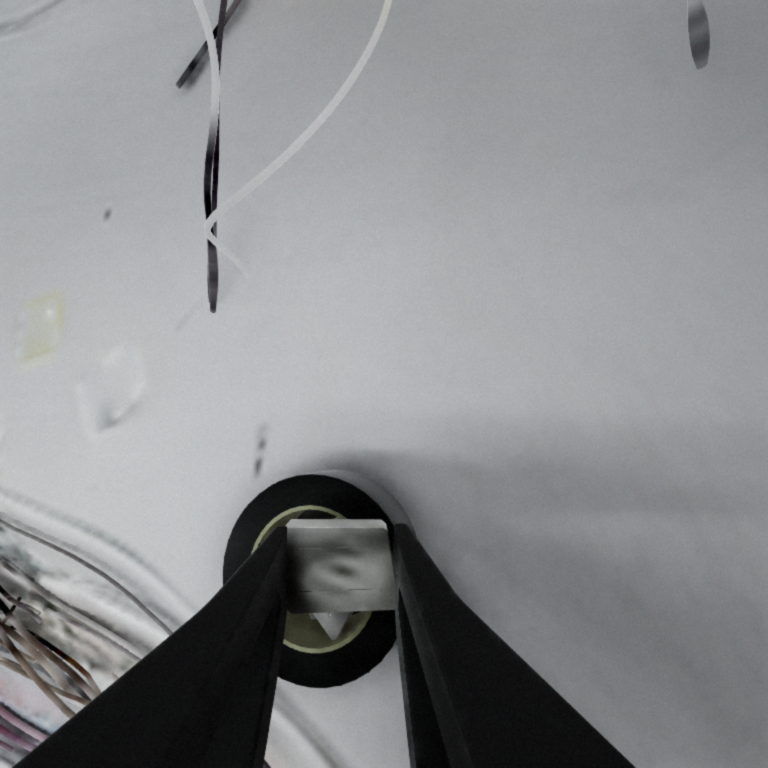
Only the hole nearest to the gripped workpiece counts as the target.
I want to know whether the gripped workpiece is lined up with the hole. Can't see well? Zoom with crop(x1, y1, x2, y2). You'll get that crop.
crop(190, 320, 590, 720)
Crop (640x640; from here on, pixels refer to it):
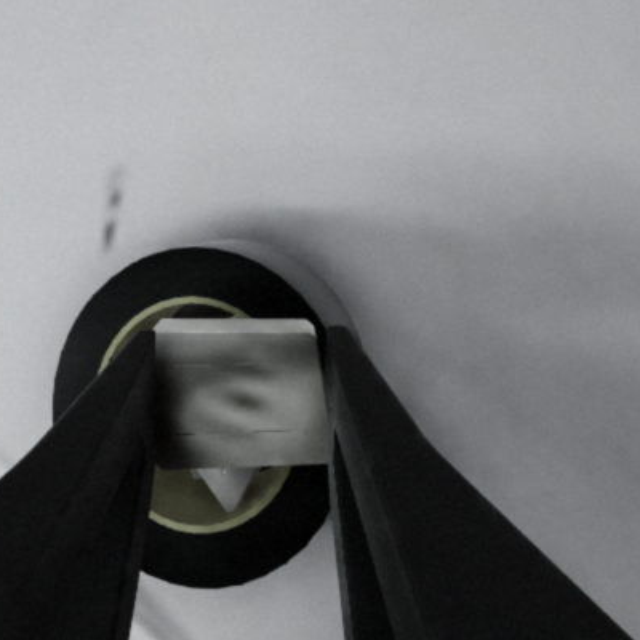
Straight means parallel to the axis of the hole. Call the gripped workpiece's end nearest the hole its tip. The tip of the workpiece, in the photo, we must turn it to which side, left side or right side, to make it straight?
right
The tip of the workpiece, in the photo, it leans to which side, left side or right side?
left
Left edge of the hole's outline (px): [97, 403]
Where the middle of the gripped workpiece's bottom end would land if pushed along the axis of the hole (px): [255, 370]
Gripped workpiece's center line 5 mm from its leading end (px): [243, 390]
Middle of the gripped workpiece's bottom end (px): [244, 379]
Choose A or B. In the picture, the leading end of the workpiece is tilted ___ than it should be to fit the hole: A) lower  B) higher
B
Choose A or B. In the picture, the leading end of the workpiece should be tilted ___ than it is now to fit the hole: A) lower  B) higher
A
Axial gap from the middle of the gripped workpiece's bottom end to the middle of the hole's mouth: 5.7 mm
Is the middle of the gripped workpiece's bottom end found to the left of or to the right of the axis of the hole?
Right
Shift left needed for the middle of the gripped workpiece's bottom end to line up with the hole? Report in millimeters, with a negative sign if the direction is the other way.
+11.7
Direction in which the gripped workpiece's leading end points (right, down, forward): [-0.07, 0.10, 0.99]
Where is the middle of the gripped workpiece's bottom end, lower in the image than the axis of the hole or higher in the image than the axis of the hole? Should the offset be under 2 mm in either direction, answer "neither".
Higher
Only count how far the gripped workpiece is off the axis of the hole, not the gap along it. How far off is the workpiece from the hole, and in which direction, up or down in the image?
7.7 mm up
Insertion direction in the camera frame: [0.23, 0.15, 0.96]
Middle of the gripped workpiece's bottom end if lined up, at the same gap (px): [178, 422]
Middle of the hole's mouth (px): [192, 411]
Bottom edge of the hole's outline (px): [189, 526]
